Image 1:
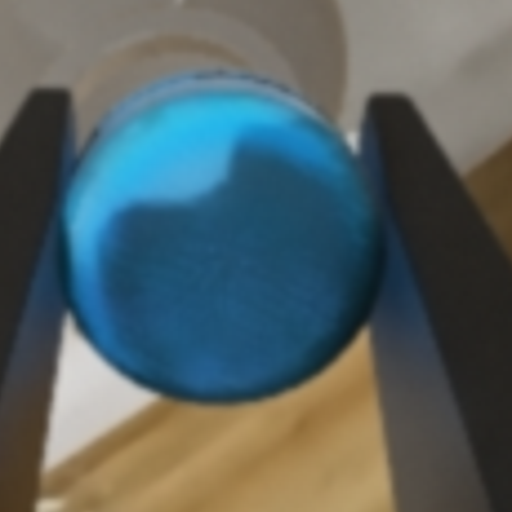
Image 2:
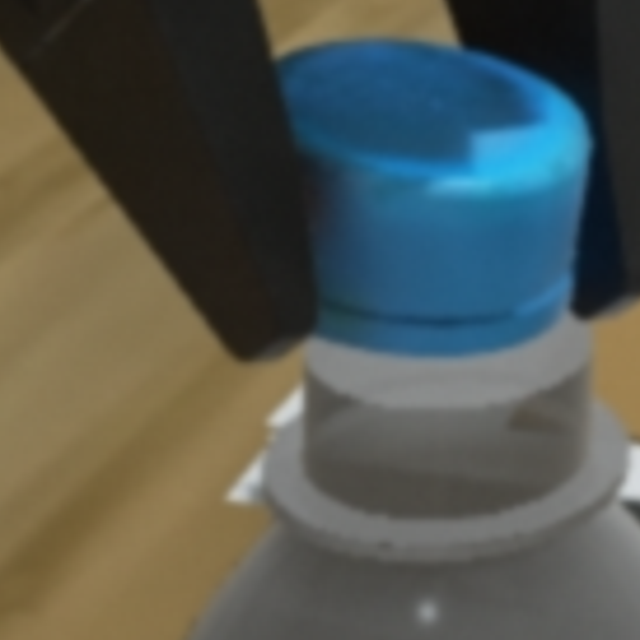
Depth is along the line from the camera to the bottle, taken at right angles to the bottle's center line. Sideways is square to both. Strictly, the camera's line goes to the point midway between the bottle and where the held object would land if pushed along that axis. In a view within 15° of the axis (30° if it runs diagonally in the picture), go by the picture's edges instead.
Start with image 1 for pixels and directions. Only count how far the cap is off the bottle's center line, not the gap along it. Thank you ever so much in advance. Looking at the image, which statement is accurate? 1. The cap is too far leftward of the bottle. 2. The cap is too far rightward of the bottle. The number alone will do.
2

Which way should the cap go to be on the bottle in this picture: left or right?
left

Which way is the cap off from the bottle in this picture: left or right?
right

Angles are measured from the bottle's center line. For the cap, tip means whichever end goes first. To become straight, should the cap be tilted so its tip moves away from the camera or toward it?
It should be tilted so its tip moves toward the camera.

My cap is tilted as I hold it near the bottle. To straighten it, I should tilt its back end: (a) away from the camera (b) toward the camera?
a

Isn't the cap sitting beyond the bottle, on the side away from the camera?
Yes

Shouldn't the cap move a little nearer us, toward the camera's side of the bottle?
Yes

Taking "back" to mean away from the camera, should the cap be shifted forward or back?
forward

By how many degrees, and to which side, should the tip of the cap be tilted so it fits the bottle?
4° to the left

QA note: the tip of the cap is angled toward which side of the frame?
Right

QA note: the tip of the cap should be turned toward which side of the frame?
Left
